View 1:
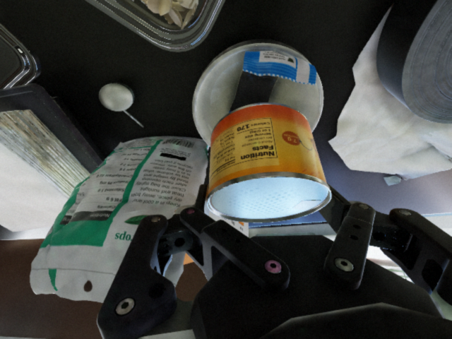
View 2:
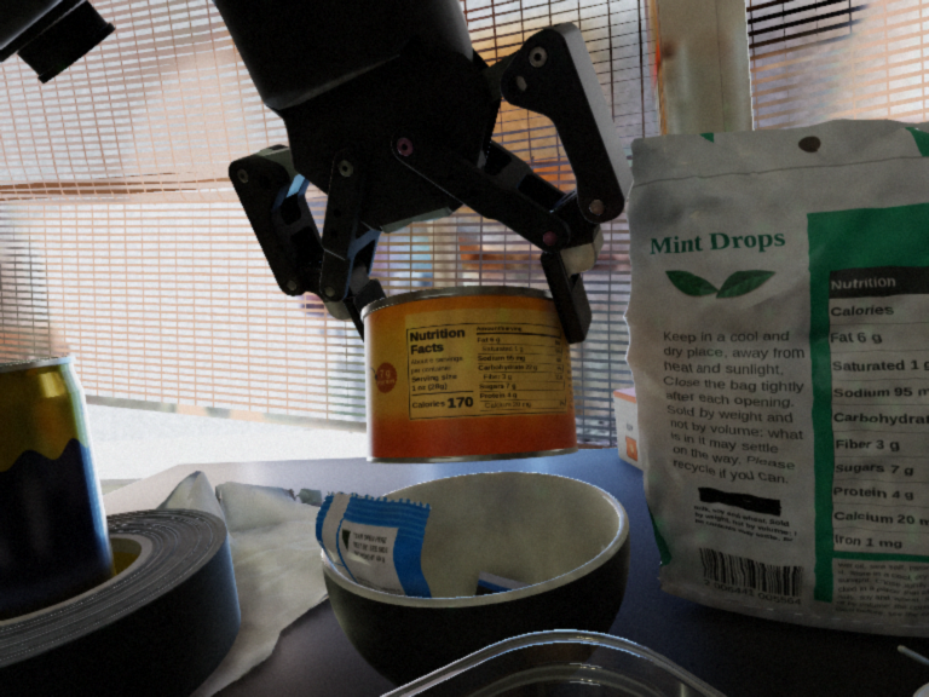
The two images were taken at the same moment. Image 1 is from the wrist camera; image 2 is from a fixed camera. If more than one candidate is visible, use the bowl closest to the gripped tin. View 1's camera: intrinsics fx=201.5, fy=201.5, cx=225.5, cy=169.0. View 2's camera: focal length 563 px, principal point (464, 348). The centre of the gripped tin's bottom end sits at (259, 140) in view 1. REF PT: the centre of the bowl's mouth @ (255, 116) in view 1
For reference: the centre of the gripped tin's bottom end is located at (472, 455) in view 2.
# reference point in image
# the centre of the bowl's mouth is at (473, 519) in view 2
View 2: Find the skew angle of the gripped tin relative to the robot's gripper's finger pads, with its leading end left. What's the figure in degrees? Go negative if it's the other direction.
1.0
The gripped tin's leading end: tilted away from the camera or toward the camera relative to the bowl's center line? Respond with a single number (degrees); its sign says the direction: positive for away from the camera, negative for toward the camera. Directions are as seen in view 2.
-13.3
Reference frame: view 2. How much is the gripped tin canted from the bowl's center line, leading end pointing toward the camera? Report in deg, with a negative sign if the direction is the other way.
13.3
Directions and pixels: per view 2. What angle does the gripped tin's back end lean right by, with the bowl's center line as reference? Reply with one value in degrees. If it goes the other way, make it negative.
3.8
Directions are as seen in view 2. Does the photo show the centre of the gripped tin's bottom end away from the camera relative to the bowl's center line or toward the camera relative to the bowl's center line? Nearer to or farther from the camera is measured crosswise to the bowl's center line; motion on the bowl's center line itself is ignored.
away
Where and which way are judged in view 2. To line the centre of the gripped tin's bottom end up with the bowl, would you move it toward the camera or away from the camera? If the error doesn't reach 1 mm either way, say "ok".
toward
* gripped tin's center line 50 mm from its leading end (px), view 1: (265, 193)
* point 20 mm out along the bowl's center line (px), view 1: (256, 129)
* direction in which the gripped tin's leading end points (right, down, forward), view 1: [0.00, -0.86, 0.52]
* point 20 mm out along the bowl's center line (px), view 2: (467, 469)
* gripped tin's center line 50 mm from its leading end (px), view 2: (466, 333)
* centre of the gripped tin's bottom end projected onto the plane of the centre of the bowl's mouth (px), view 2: (478, 509)
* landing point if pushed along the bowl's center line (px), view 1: (257, 126)
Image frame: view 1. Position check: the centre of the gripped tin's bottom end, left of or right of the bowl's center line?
right
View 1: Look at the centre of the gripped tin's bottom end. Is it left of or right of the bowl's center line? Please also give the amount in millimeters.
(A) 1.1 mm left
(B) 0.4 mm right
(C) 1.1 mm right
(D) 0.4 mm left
C
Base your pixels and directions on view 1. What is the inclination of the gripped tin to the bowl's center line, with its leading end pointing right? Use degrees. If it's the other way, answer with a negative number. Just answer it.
-0.7
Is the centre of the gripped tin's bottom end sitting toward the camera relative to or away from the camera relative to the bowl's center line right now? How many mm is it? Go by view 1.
away, 10.7 mm
